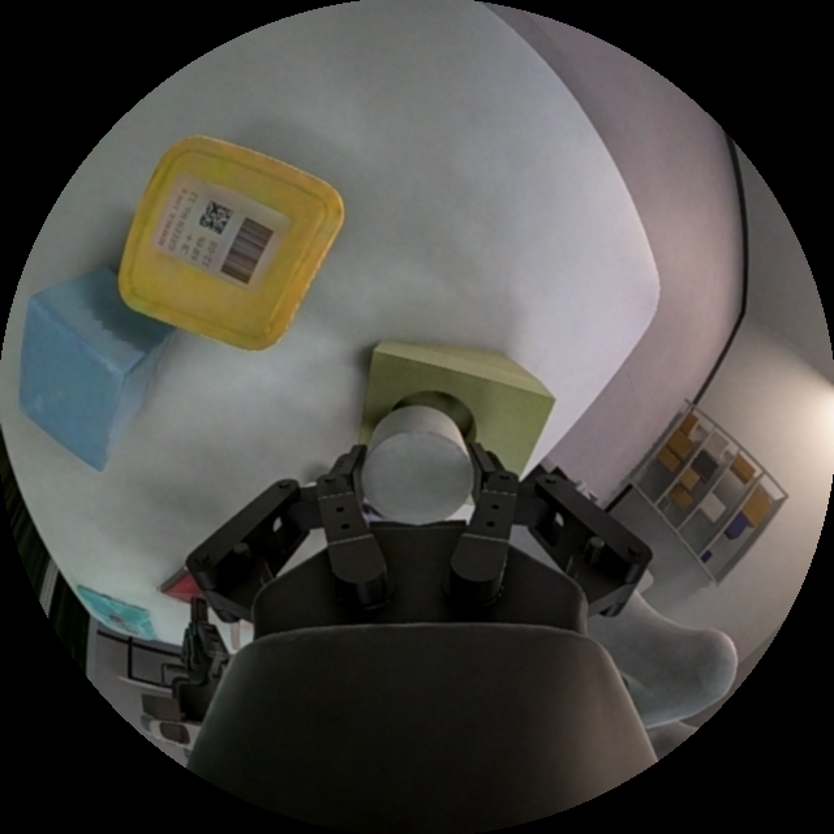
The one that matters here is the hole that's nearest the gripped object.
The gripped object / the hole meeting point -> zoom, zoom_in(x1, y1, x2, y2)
zoom_in(330, 350, 550, 570)
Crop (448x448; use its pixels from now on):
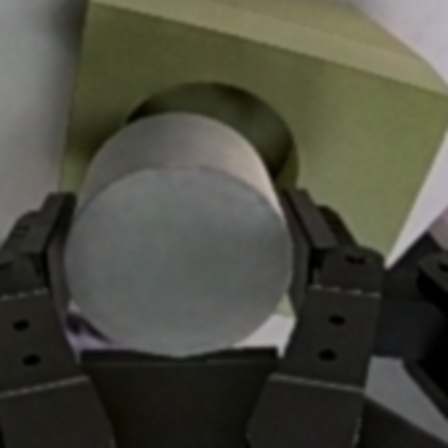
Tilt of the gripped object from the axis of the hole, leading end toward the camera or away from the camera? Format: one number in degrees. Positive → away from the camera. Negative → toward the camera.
7
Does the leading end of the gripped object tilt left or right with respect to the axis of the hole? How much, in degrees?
left, 5°
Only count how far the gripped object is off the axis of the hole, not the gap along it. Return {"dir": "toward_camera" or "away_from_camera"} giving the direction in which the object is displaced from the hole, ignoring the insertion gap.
{"dir": "away_from_camera"}
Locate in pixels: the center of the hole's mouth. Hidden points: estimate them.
[205, 170]
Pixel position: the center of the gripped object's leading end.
[176, 201]
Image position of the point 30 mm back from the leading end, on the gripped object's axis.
[178, 256]
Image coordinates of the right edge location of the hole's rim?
[297, 182]
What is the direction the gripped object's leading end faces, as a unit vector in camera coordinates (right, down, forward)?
[-0.02, -0.33, 0.94]
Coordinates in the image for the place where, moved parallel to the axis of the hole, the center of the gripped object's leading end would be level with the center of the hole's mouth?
[178, 190]
